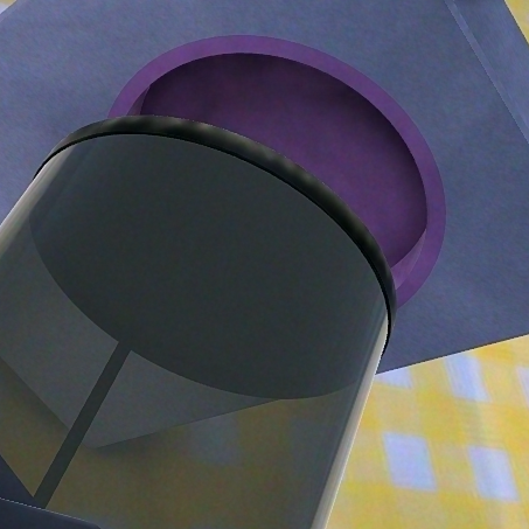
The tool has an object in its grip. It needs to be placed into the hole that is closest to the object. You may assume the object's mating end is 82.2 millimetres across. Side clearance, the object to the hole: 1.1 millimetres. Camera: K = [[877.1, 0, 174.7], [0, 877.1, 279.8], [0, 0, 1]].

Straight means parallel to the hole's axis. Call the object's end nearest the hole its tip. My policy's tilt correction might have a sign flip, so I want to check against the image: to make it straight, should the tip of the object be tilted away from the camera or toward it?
The tip should be tilted away from the camera.
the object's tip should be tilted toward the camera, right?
no
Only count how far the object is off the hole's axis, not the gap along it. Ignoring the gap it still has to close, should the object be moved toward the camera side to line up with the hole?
No
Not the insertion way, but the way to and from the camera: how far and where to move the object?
13.3 mm farther from the camera
